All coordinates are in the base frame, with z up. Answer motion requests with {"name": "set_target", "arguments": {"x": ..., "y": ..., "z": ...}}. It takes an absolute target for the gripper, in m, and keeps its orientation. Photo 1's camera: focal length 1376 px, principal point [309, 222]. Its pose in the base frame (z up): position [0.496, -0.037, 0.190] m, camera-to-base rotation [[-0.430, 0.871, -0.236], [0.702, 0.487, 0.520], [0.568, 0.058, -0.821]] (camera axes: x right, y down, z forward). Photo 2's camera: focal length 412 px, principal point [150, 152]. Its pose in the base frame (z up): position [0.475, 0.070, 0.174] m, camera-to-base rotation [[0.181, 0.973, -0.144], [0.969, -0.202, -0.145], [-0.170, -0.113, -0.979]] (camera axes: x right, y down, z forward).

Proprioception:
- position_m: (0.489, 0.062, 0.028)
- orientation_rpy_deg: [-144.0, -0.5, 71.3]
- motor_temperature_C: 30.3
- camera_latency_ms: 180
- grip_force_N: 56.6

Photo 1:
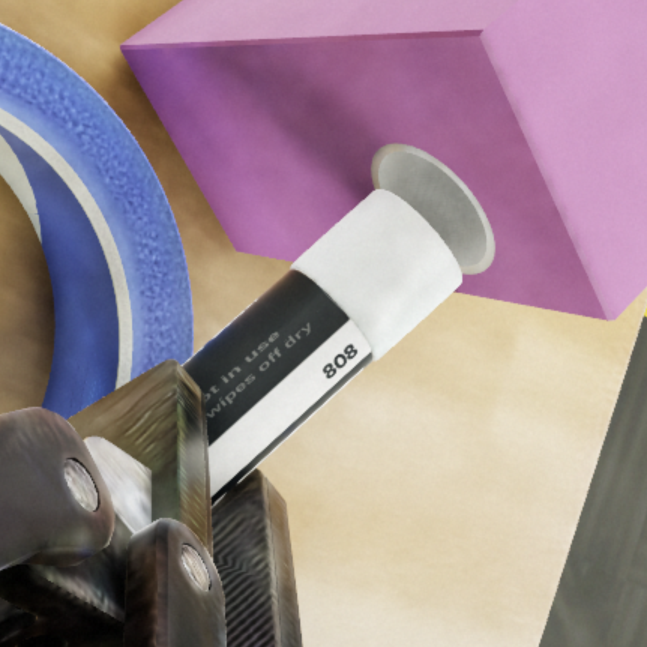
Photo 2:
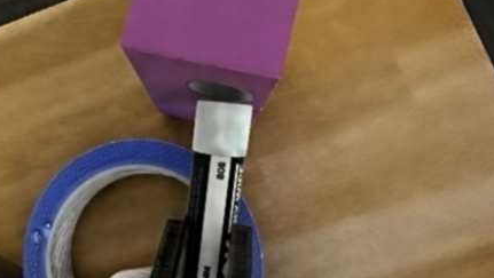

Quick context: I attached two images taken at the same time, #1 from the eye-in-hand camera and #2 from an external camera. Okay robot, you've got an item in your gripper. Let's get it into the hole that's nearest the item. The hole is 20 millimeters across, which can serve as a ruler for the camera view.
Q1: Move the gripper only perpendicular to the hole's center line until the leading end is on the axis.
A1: {"name": "set_target", "arguments": {"x": 0.488, "y": 0.060, "z": 0.030}}

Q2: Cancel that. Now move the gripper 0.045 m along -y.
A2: {"name": "set_target", "arguments": {"x": 0.489, "y": 0.017, "z": 0.028}}
